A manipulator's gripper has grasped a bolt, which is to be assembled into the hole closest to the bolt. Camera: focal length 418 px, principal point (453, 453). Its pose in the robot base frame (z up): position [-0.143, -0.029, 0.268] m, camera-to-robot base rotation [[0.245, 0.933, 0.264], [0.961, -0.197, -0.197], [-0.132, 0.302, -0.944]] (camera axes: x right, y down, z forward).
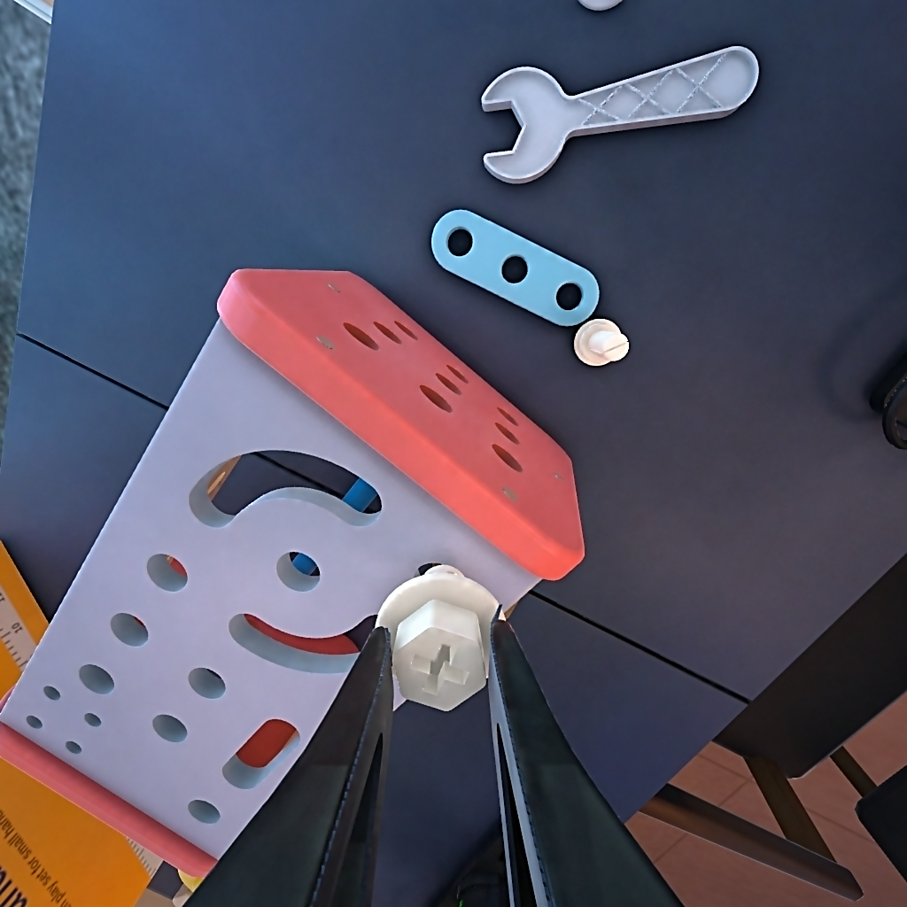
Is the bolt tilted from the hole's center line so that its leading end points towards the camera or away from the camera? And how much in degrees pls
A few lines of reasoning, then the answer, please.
If it were straight, the bolt would be seen about 36° from end-on
It's seen about 30° from end-on
Its back end leans 36 - 30 = 6° towards the camera, so its leading end points away from the camera
Answer: 6 deg away
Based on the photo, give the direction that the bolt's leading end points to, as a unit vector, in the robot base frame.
[0.06, -0.15, -0.99]
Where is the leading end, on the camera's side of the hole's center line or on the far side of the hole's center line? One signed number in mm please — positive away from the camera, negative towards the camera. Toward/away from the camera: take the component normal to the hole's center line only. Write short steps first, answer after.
Leading end at (442, 582), hole at (435, 584)
Gap along the axis ≈ 4.4 mm
Pushed straight in, it lands at (444, 574)
Its miss has a component of 12.2 px towards the camera
Scale that way ≈ 2.64 px/mm
Offset = 12.2 / 2.64 = 4.6 mm
Answer: -4.6
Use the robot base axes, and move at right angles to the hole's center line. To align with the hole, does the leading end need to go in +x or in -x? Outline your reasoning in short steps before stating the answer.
Move right ≈ -2.0 mm, along [0.47, 0.88, 0.00]
Move away from the camera ≈ 4.6 mm, along [0.88, -0.47, 0.00]
x: -2.0 × 0.47 + 4.6 × 0.88 = 3.1 mm
Answer: +x
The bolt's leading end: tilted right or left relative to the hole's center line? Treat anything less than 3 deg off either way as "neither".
Left
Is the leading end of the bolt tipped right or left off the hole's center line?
Left
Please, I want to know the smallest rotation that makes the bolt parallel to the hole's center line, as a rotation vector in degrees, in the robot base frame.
[9, 3, 0]
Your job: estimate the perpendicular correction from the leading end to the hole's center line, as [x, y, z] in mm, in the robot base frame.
[3.1, -3.9, 0.0]
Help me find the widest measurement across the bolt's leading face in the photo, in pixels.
42
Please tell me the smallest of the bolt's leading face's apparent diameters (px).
38
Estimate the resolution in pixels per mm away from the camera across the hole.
2.6
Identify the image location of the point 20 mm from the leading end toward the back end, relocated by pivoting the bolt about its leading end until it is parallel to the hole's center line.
(430, 626)
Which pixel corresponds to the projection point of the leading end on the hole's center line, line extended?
(433, 592)
